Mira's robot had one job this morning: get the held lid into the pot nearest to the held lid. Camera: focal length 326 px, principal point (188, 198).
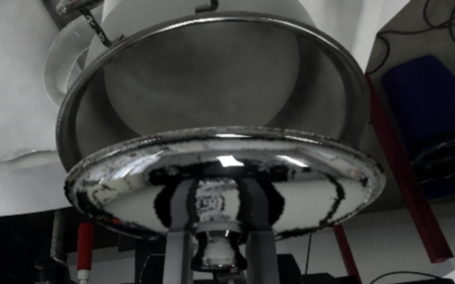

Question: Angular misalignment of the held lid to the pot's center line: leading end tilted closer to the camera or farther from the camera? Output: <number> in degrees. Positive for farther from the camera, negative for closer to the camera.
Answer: -12

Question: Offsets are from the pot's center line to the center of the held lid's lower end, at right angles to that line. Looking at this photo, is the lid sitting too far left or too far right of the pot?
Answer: It's sitting too far right.

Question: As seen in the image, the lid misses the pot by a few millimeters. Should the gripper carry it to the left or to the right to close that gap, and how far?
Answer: To the left, 1.0 mm
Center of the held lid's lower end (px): (219, 195)
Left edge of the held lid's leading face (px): (85, 200)
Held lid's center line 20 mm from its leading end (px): (221, 258)
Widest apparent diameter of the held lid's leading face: 306 px
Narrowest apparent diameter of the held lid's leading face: 108 px
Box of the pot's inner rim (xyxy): [63, 25, 362, 225]
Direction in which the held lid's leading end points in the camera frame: [0.01, -0.95, 0.32]
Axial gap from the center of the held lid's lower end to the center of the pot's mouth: 14.3 mm
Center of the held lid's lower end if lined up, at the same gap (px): (216, 196)
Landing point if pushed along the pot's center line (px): (215, 160)
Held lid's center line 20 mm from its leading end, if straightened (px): (227, 254)
